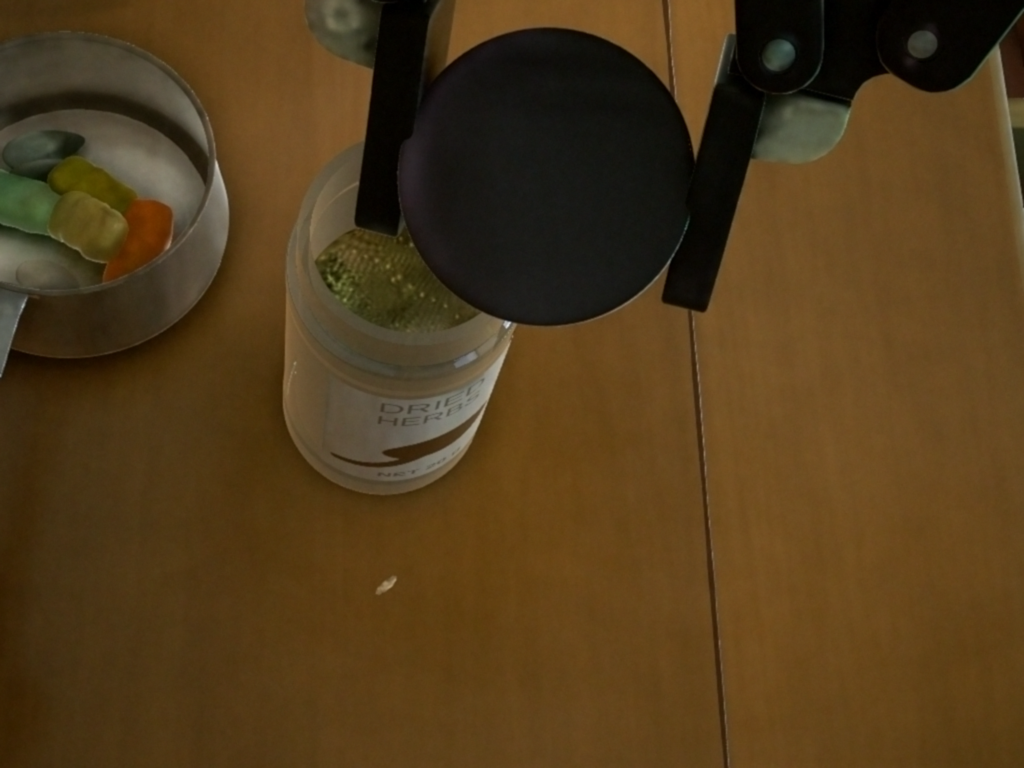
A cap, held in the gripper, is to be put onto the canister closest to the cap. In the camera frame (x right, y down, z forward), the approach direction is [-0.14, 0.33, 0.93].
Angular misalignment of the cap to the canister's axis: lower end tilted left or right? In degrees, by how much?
Right, 6°
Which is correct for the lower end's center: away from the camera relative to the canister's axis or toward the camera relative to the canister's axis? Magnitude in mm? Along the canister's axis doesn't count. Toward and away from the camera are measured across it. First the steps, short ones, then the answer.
Lower end at [549, 183], canister at [414, 236]
Gap along the axis ≈ 22.0 mm
Pushed straight on, it lands at [528, 241]
Its miss has a component of 25.3 px away from the camera
Scale that way ≈ 5.48 px/mm
Offset = 25.3 / 5.48 = 4.6 mm
=> Away, 4.6 mm
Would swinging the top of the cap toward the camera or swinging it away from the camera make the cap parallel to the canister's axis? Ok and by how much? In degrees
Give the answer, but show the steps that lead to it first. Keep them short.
Lower end at [549, 183]
10 mm back along its center line: [546, 178]
If it were straight, that would be at [560, 153]
The difference has a component of 24.6 px toward the camera
At about 6.0 px/mm, that's 24.6 / 6.0 = 4.1 mm
Its top leans asin(4.1 / 10) = 24° that way, so its lower end points away from the camera
=> Away, 24°
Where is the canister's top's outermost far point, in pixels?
[443, 135]
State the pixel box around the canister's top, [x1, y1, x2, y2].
[296, 131, 530, 345]
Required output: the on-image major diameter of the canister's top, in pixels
234 px
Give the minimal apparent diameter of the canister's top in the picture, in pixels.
209 px
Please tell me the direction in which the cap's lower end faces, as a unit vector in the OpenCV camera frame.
[0.07, -0.04, 1.00]
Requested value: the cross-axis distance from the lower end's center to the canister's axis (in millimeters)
19.0 mm
